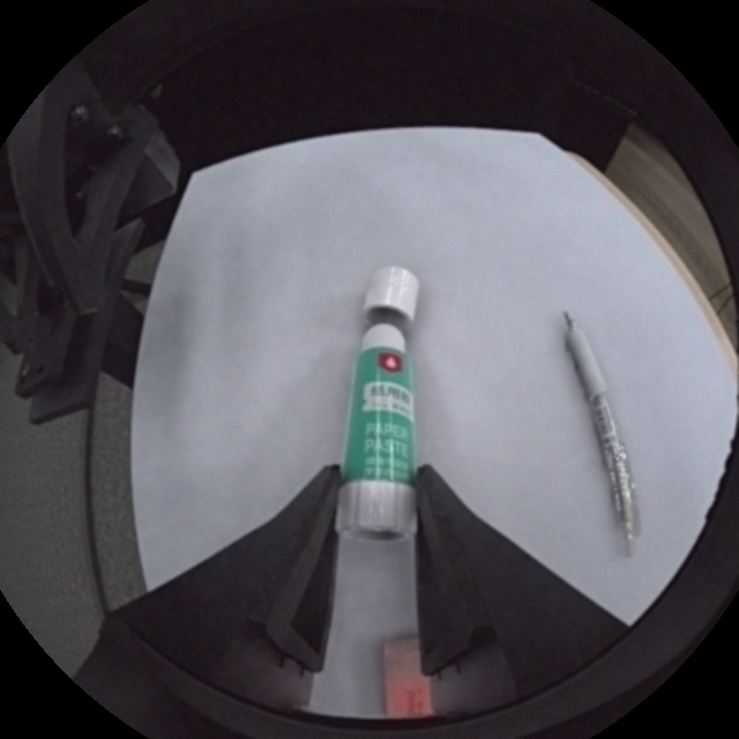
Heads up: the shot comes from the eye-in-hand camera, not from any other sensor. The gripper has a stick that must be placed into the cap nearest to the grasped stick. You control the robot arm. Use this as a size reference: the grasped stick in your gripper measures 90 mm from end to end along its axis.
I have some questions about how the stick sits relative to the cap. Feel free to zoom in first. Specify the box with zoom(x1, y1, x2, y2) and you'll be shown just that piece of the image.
zoom(280, 260, 480, 460)
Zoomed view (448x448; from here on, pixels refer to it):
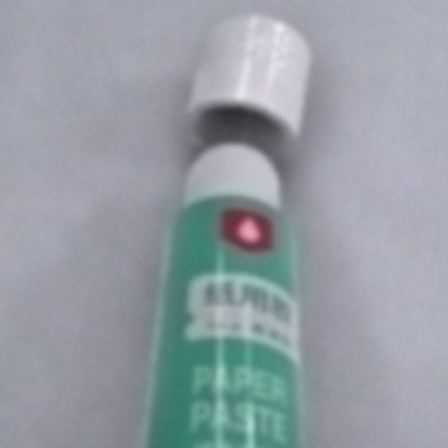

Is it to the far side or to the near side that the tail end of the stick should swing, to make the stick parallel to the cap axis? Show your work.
If it were straight, the stick would be seen about 60° from end-on
It's seen about 41° from end-on
Its tail end leans 60 - 41 = 19° to the near side, so its leading end points to the far side
Answer: far side

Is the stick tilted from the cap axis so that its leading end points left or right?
left

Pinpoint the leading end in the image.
(233, 175)

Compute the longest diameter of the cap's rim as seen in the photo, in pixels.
94 px

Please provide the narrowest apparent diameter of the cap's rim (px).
52 px

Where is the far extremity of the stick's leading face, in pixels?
(228, 205)

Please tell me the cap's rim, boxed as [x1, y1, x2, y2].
[193, 105, 286, 160]

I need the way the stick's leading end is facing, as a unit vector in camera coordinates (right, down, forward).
[0.06, -0.73, 0.68]

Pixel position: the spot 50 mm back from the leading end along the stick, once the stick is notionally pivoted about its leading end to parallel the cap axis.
(181, 403)
